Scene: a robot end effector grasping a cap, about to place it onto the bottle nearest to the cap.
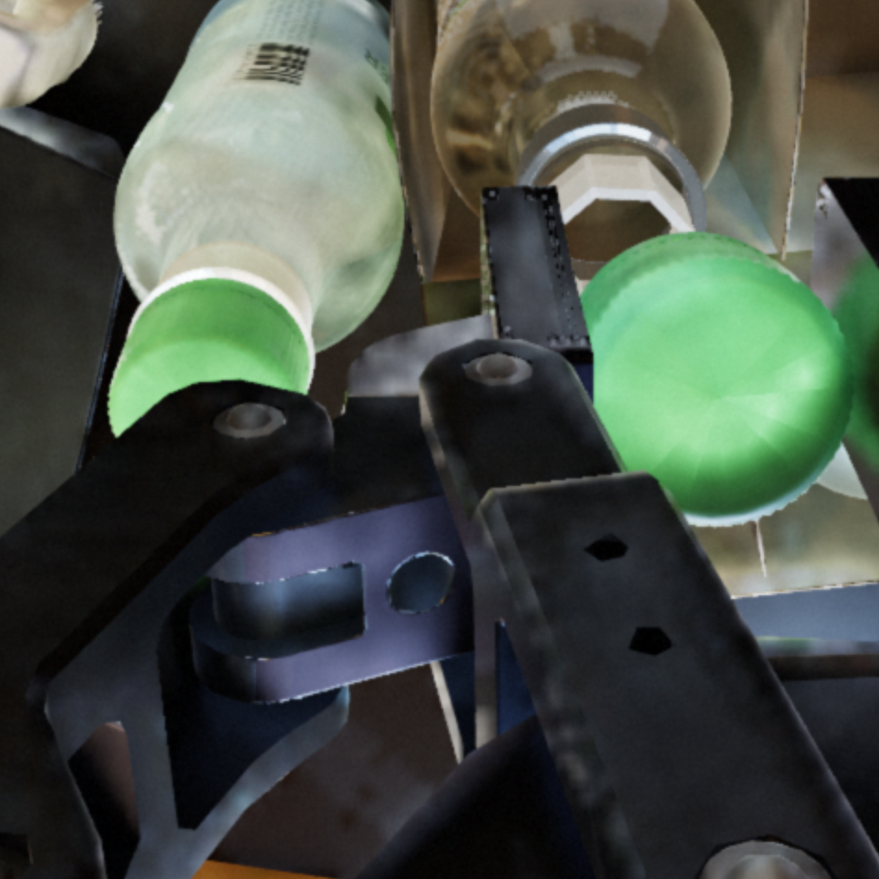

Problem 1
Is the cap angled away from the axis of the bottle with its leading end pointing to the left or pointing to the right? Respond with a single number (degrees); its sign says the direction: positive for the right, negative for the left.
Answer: -5
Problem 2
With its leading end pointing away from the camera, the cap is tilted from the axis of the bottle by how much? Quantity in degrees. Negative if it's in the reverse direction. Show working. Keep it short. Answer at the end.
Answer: If it were straight, the cap would be seen about 26° from end-on
It's seen about 15° from end-on
Its back end leans 26 - 15 = 11° nearer to the camera, so its leading end points further from the camera
Answer: 11
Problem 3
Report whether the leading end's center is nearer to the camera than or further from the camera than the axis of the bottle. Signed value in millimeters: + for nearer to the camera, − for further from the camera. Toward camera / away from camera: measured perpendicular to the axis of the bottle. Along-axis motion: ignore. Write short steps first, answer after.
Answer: Leading end at [688, 358], bottle at [617, 261]
Gap along the axis ≈ 45.2 mm
Pushed straight on, it lands at [642, 205]
Its miss has a component of 47.5 px nearer to the camera
Scale that way ≈ 7.43 px/mm
Offset = 47.5 / 7.43 = 6.4 mm
Answer: 6.4
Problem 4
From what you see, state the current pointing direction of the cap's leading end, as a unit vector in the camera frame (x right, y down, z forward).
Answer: [-0.02, -0.19, 0.98]
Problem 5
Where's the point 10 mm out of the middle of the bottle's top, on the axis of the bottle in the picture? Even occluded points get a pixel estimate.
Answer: [625, 292]
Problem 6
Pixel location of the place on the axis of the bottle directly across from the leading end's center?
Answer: [657, 425]
